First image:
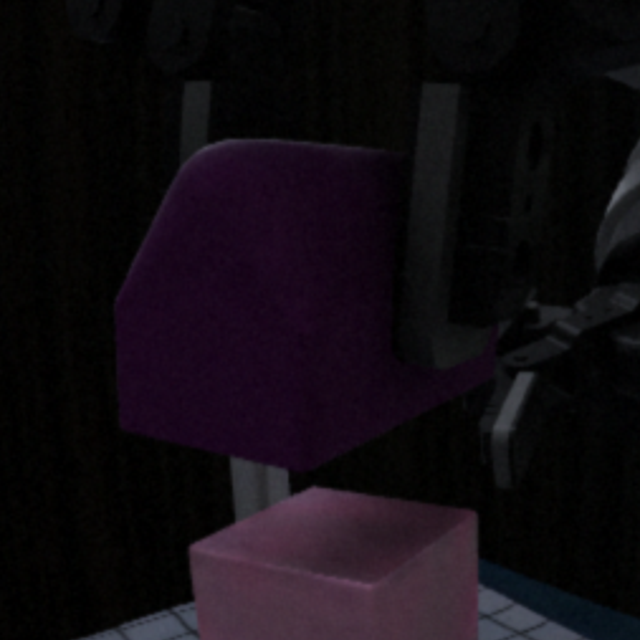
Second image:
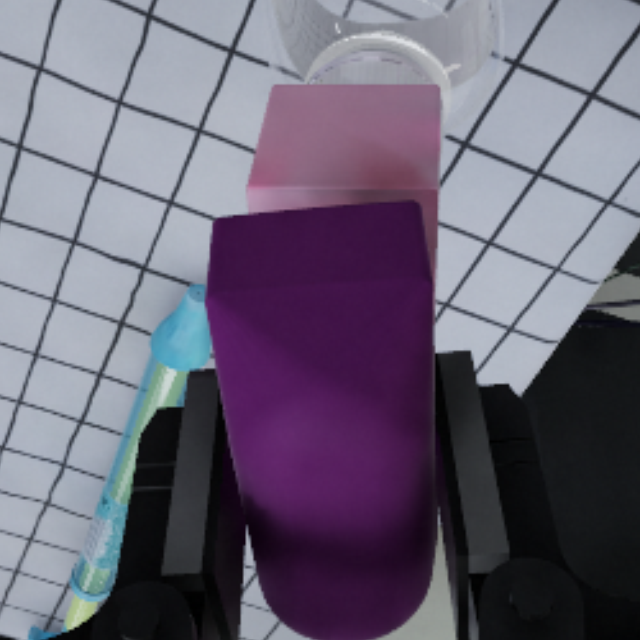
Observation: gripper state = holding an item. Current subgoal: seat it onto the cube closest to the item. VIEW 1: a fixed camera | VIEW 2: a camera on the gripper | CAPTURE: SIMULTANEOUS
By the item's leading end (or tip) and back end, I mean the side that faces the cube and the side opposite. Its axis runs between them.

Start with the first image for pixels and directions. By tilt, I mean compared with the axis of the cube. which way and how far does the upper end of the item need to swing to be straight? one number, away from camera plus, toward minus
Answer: +3.8°

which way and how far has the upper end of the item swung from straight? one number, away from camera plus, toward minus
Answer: -3.8°

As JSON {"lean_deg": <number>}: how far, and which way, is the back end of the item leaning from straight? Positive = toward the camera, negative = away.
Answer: {"lean_deg": 3.8}

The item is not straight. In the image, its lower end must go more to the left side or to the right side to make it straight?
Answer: right

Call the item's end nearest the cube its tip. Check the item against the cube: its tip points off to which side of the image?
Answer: Left

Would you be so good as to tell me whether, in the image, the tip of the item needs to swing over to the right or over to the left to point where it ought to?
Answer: It needs to swing 4.3° over to the right.

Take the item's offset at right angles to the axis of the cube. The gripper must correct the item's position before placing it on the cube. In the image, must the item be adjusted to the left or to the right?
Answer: To the right

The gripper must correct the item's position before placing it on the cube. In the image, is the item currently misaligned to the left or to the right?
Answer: To the left

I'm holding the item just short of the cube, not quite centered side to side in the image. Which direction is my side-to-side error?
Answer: Leftward.
